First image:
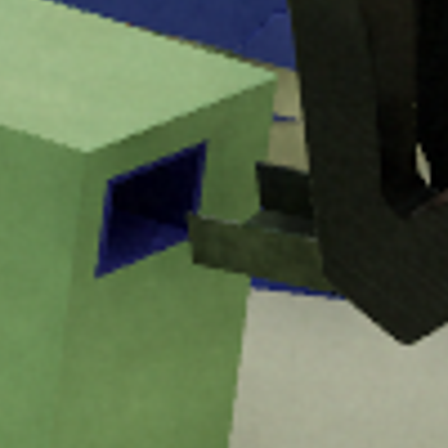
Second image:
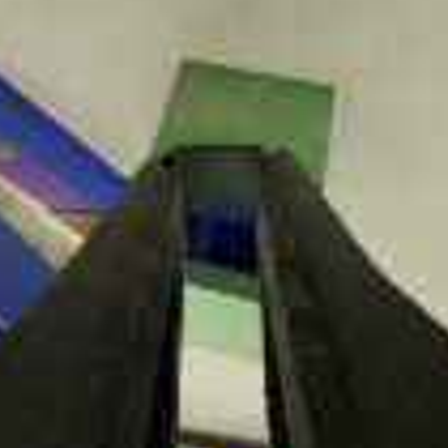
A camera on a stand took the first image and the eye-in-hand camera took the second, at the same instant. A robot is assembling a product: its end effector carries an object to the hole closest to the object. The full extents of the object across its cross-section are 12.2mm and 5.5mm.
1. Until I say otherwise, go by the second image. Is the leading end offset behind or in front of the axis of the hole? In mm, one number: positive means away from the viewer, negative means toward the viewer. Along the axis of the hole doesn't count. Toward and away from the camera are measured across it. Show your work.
The second image: leading end at (222, 228), hole at (239, 240)
The first image: leading end at (225, 212), hole at (151, 208)
Let g be the gap along the axis, d the offset away from the second image's camera, and s the offset to the right in the second image
s ≈ -2.8 mm
In the second image it looks 2.0 mm out along the axis: 0.33 g + 0.94 d + 0.03 s = 2.0
In the first image it looks 6.9 mm out along the axis: 0.88 g + 0.31 d - 0.37 s = 6.9
Solving: g = 6.7 mm, d = -0.1 mm
So: -0.1
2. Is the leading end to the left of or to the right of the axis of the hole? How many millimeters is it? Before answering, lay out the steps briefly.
Leading end at (222, 228), hole at (239, 240)
Gap along the axis ≈ 6.7 mm
Pushed straight in, it lands at (223, 242)
Its miss has a component of 15.6 px to the left
Scale that way ≈ 5.54 px/mm
Offset = 15.6 / 5.54 = 2.8 mm
So: 2.8 mm left
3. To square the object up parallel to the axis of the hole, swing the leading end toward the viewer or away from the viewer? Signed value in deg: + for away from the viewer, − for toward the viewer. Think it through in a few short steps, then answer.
If it were straight, the object would be seen about 20° from end-on
It's seen about 13° from end-on
Its back end leans 20 - 13 = 7° toward the viewer, so its leading end points away from the viewer
So: -7
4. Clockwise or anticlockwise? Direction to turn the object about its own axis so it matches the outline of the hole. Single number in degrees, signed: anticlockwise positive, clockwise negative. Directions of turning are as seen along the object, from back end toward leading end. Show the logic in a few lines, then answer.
Across its leading end, its midline runs from (187, 228) to (257, 228)
Matched to the hole, that would run from (188, 219) to (257, 237)
So it's rolled about 13° anticlockwise
So: -13
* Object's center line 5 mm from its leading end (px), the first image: (267, 221)
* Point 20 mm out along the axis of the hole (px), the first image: (325, 266)
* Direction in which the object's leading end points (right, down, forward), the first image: [-0.81, -0.18, 0.57]
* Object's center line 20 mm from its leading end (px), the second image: (220, 195)
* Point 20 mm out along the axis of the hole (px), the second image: (236, 193)
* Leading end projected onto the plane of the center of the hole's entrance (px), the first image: (167, 193)
